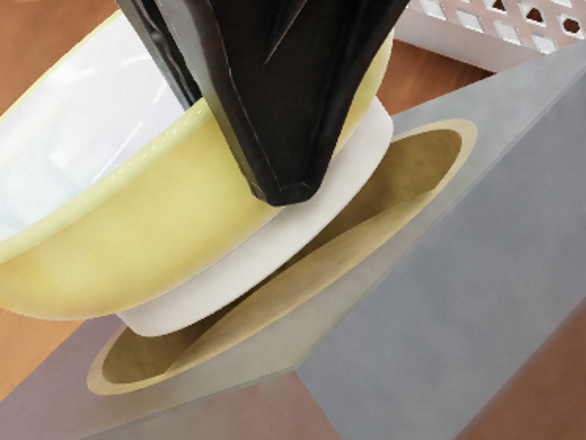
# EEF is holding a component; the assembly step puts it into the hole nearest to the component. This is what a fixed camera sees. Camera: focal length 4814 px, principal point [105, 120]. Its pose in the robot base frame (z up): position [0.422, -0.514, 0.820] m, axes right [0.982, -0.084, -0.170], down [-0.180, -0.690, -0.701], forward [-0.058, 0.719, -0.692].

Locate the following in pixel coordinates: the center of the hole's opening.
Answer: [280, 254]
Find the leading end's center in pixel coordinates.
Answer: [263, 225]
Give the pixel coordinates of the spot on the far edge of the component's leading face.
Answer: [239, 192]
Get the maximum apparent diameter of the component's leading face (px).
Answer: 333
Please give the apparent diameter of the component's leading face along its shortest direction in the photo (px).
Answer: 83
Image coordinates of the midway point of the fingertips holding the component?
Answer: [230, 186]
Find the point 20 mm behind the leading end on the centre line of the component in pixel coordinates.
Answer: [202, 153]
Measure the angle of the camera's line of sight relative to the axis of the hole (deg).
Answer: 78
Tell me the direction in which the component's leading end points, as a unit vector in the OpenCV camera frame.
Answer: [0.63, 0.75, 0.21]
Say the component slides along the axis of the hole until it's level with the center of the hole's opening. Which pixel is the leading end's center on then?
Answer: [285, 257]
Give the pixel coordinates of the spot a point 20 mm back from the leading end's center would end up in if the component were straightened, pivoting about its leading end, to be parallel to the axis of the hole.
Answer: [209, 146]
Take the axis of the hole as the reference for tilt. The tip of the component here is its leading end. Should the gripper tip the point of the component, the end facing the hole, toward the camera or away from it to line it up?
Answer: Toward the camera
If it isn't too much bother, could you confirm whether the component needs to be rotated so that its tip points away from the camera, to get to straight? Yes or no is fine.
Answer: No
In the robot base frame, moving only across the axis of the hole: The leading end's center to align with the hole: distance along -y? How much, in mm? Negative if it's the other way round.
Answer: -3
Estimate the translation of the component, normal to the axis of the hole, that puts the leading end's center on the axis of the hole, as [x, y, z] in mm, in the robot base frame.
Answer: [-0.9, 3.4, -2.6]
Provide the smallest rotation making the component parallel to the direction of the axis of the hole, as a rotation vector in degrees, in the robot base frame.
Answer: [-3, 4, -4]
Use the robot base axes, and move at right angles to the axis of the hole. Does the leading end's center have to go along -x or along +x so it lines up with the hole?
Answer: -x
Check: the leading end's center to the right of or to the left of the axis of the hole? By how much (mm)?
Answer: 0 mm
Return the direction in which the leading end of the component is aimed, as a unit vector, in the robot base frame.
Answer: [0.47, -0.41, -0.78]
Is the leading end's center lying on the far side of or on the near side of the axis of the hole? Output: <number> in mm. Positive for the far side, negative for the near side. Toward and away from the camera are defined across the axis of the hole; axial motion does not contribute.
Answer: -4
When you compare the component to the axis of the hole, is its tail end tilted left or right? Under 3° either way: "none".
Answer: left
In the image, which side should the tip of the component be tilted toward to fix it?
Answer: Left
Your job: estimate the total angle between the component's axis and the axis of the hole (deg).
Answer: 6
